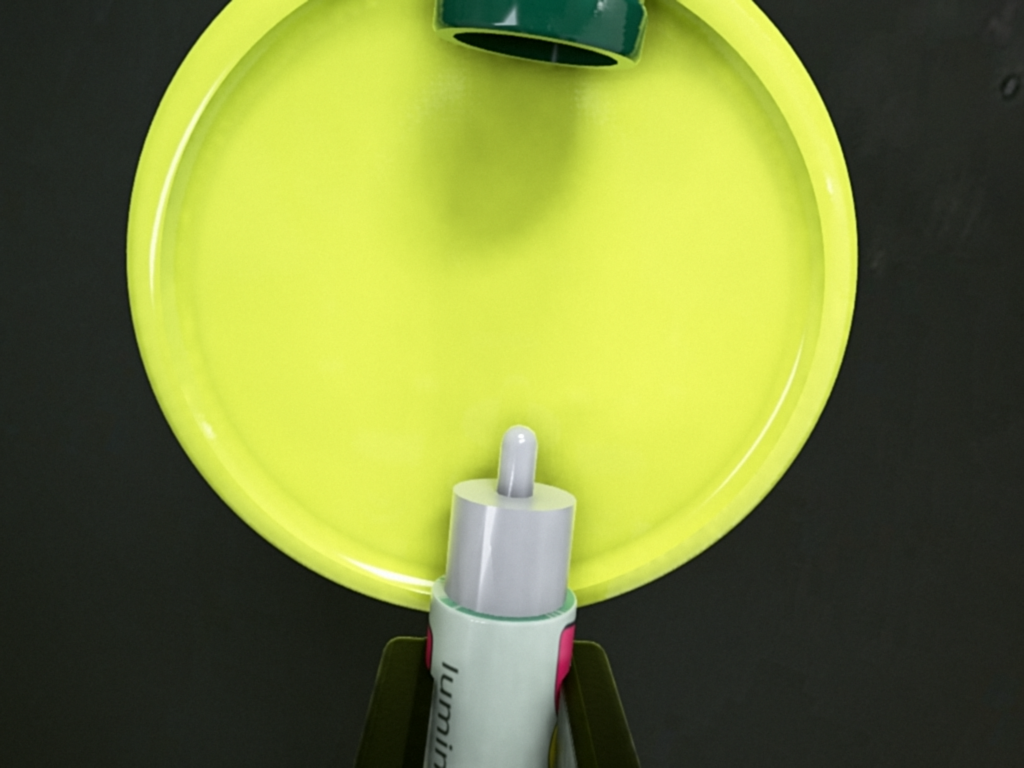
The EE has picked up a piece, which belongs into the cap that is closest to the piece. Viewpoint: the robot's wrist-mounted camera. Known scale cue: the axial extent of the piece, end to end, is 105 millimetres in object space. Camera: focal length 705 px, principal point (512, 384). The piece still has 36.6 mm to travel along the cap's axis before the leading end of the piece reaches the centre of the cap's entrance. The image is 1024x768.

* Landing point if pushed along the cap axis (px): (581, 60)
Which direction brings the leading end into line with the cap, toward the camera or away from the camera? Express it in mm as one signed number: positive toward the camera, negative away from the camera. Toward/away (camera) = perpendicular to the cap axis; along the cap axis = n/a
1.8
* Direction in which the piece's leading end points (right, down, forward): [0.09, -0.99, -0.09]
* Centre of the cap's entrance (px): (535, 50)
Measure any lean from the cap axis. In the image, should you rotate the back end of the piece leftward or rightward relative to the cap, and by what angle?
Leftward, 4°
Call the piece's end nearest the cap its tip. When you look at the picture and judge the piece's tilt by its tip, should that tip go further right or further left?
The tip should go further right.
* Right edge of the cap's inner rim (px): (618, 63)
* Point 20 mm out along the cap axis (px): (503, 271)
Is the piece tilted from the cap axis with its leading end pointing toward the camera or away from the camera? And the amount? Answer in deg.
Away, 14°
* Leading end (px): (521, 425)
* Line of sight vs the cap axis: 83°
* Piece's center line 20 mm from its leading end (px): (505, 603)
